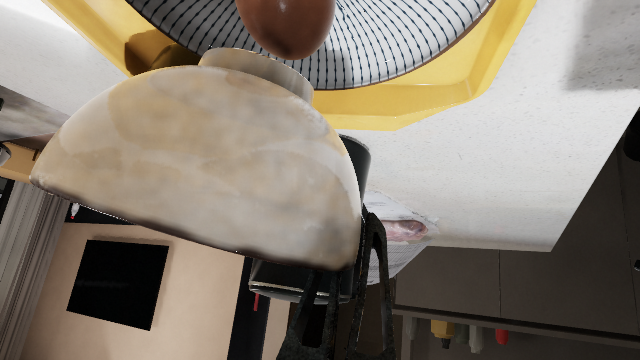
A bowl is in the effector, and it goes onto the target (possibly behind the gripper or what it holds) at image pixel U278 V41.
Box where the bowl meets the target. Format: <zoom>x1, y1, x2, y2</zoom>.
<zoom>70, 0, 410, 340</zoom>
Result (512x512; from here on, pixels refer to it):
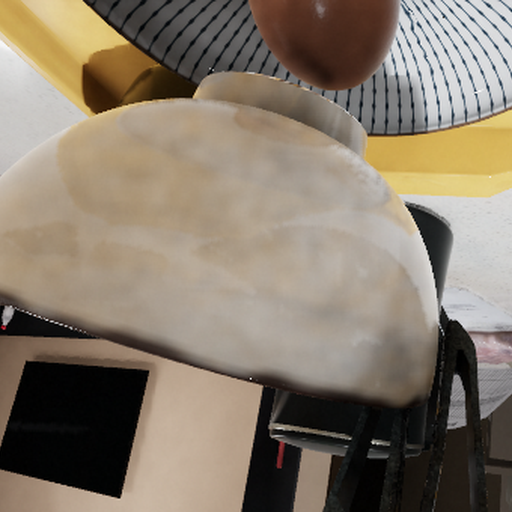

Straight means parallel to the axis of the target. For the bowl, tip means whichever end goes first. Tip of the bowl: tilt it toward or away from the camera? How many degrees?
Away, 11°

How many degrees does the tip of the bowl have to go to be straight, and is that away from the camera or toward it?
11°, away from the camera

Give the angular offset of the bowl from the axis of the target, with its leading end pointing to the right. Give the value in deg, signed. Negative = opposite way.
5

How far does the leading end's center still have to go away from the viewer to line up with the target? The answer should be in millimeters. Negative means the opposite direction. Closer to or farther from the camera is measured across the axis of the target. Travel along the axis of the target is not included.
-5

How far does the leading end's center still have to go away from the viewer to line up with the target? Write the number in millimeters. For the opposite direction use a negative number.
-5

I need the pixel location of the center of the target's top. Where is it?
(314, 61)

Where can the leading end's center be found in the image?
(286, 114)

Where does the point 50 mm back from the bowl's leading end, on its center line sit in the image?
(237, 290)

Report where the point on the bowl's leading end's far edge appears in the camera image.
(284, 139)

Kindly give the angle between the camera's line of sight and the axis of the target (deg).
54°

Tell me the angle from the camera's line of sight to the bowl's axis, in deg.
71°

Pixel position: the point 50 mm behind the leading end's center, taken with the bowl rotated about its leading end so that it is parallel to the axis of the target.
(253, 288)

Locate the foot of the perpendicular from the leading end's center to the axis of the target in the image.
(306, 109)

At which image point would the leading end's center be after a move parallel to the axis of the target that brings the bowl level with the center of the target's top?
(295, 67)
